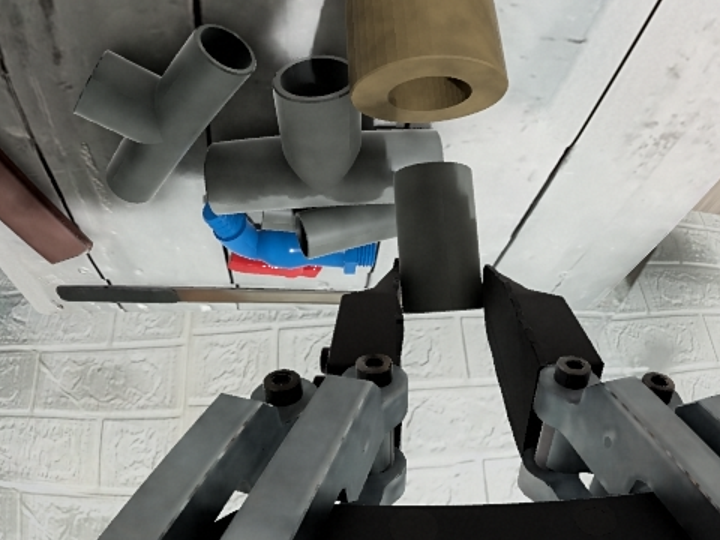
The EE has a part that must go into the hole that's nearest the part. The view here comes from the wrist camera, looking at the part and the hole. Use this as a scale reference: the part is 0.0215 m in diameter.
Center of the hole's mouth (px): x=429, y=94
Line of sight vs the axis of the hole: 65 degrees
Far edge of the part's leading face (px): x=433, y=182

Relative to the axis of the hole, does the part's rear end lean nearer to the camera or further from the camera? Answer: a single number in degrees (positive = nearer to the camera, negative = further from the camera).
1
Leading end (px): x=432, y=172

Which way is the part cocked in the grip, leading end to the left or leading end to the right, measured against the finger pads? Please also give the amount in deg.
5 degrees left
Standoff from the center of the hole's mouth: 0.024 m
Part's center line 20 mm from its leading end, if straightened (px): x=439, y=244
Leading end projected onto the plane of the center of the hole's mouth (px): x=424, y=94
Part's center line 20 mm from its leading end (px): x=438, y=244
